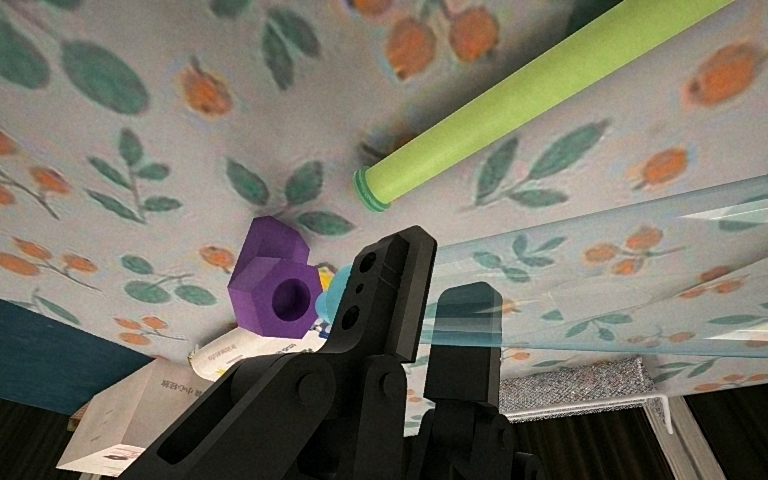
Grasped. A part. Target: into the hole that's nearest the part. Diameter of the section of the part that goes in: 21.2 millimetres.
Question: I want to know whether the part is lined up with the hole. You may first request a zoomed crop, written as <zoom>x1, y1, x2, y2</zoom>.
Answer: <zoom>240, 180, 520, 460</zoom>
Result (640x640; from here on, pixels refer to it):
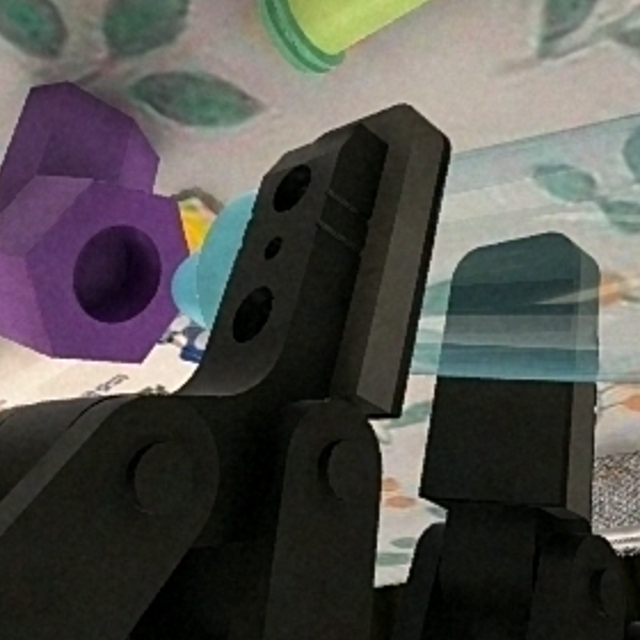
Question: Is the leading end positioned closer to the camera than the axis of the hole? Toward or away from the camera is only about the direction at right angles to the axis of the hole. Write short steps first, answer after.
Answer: Leading end at (195, 287), hole at (119, 273)
Gap along the axis ≈ 34.7 mm
Pushed straight in, it lands at (107, 267)
Its miss has a component of 12.9 px closer to the camera
Scale that way ≈ 3.92 px/mm
Offset = 12.9 / 3.92 = 3.3 mm
Answer: yes
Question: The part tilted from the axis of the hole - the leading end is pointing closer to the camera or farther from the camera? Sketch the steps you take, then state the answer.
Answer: If it were straight, the part would be seen about 36° from end-on
It's seen about 32° from end-on
Its rear end leans 36 - 32 = 4° closer to the camera, so its leading end points farther from the camera
Answer: farther
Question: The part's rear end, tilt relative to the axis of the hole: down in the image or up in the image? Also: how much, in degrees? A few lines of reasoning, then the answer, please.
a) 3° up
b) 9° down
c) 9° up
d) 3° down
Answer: Leading end at (195, 287)
50 mm back along its center line: (374, 271)
If it were straight, that would be at (386, 330)
The difference has a component of 54.4 px up in the image
At about 6.82 px/mm, that's 54.4 / 6.82 = 8.0 mm
Its rear end leans asin(8.0 / 50) = 9° that way, so its leading end points down in the image
Answer: c
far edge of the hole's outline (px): (159, 283)
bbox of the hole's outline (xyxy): [72, 225, 161, 323]
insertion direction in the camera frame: [-0.69, 0.01, 0.72]
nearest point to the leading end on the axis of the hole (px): (207, 294)
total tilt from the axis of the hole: 10°
